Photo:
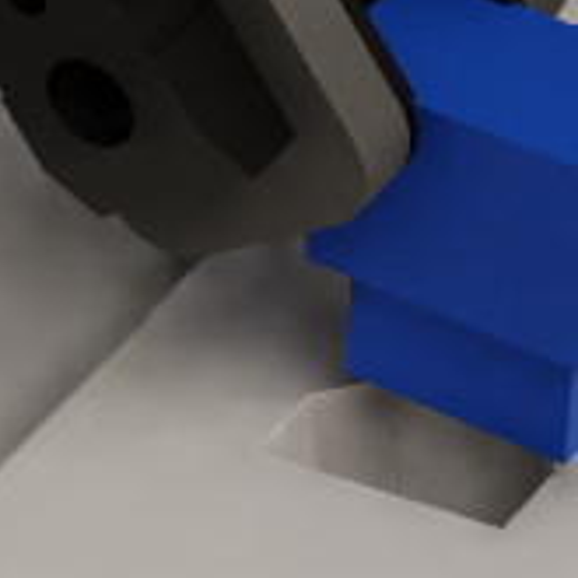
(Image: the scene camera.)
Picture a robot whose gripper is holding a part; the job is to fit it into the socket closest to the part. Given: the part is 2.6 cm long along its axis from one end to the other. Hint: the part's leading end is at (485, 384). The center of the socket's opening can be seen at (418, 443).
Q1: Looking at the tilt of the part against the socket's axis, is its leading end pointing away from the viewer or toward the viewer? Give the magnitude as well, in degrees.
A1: 4.1 degrees away
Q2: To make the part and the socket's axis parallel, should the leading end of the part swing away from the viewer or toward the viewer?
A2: toward
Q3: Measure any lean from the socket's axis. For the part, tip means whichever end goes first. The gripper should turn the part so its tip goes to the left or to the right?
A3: So the tip goes to the right.
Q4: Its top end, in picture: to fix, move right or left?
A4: left
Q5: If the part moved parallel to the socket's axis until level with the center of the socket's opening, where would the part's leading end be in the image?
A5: (488, 418)
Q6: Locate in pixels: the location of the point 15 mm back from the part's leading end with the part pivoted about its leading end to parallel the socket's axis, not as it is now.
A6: (468, 199)
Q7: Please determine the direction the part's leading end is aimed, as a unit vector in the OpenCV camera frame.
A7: [0.06, 0.73, 0.68]
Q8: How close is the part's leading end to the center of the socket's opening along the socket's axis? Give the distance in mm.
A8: 3 mm
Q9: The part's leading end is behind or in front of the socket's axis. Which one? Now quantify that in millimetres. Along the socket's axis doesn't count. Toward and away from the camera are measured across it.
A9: 2 mm behind
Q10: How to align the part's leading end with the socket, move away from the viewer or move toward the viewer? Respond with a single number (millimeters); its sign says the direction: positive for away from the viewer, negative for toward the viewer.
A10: -2
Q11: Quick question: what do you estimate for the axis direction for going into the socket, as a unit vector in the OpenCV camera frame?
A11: [0.18, 0.77, 0.61]
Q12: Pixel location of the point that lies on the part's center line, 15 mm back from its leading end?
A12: (497, 207)
